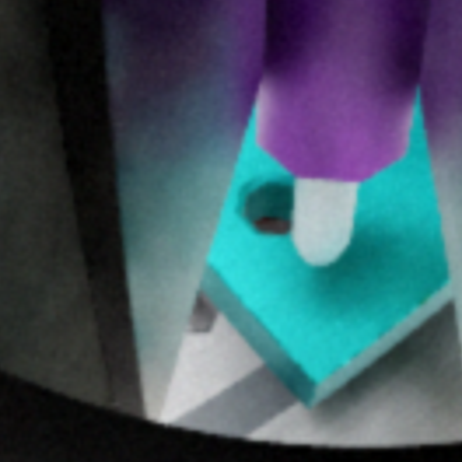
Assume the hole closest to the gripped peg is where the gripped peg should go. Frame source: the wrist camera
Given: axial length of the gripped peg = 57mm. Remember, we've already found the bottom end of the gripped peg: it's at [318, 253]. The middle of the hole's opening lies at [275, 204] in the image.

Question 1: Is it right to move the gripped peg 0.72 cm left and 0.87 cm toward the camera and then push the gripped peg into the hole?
Not yet. That move goes the wrong way. Swing the gripped peg's tail end 3° right and 13° toward the camera, pivoting on its lower end. Shift the gripped peg 0.72 cm left and 0.87 cm away from the camera. Then slide it straight in.
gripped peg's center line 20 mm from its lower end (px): [330, 153]
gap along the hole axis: 0.26 cm
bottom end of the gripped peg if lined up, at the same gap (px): [276, 195]
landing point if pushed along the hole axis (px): [317, 260]
